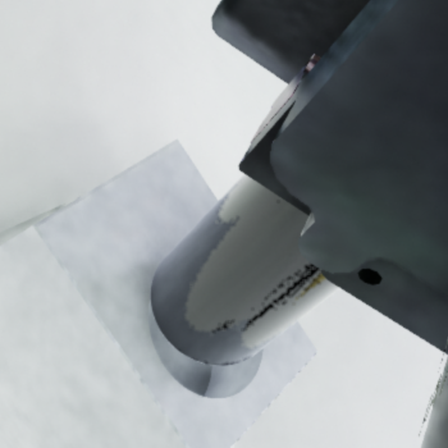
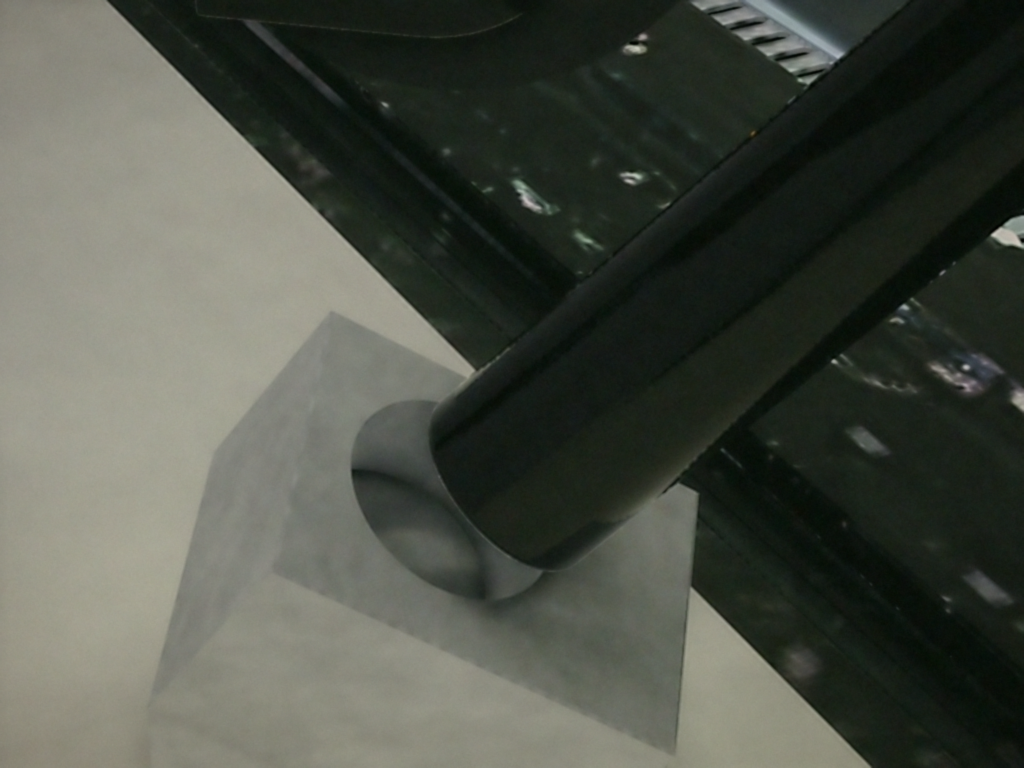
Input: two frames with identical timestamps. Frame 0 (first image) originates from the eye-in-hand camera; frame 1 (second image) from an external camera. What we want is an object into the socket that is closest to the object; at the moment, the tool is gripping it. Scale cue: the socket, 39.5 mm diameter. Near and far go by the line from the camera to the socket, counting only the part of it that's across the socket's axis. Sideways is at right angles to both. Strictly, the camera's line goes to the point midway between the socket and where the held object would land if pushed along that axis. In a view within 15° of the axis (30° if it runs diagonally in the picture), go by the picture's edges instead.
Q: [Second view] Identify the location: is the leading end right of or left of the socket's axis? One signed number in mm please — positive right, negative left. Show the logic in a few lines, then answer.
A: Leading end at (500, 488), socket at (453, 497)
Gap along the axis ≈ 6.5 mm
Pushed straight in, it lands at (481, 508)
Its miss has a component of 27.3 px right
Scale that way ≈ 5.9 px/mm
Offset = 27.3 / 5.9 = 4.6 mm
Answer: 4.6
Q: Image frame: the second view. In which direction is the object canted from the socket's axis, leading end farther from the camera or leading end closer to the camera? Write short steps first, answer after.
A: If it were straight, the object would be seen about 47° from end-on
It's seen about 62° from end-on
Its rear end leans 62 - 47 = 15° farther from the camera, so its leading end points closer to the camera
Answer: Closer
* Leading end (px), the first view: (212, 304)
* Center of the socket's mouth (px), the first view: (208, 326)
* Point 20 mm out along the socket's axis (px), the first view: (257, 303)
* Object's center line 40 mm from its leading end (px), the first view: (278, 243)
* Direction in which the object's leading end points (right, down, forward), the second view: [-0.68, 0.58, 0.44]
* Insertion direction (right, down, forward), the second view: [-0.51, 0.55, 0.66]
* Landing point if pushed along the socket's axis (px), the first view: (196, 311)
